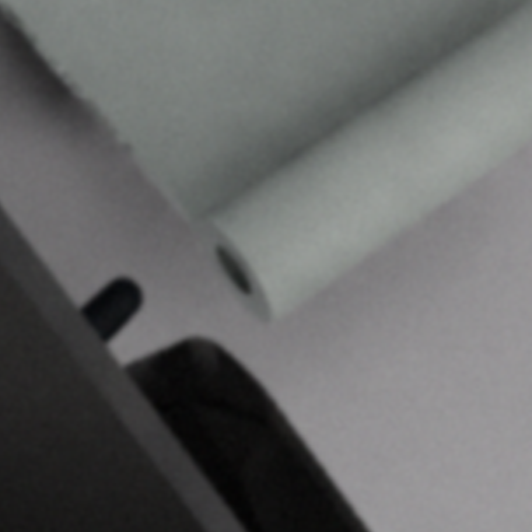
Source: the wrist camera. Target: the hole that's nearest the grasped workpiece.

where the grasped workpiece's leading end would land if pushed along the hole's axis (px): (218, 228)
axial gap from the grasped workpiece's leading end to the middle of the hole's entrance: 10.3 mm
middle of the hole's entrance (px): (233, 270)
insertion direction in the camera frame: [0.82, -0.51, 0.27]

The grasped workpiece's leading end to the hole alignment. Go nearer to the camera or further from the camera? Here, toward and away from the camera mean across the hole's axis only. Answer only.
further
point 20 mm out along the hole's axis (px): (75, 379)

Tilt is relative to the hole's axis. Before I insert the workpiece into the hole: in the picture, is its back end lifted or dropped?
Dropped

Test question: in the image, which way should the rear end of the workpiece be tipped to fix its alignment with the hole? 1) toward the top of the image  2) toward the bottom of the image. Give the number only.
1
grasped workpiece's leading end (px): (136, 284)
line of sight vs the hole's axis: 76°
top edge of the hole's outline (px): (216, 245)
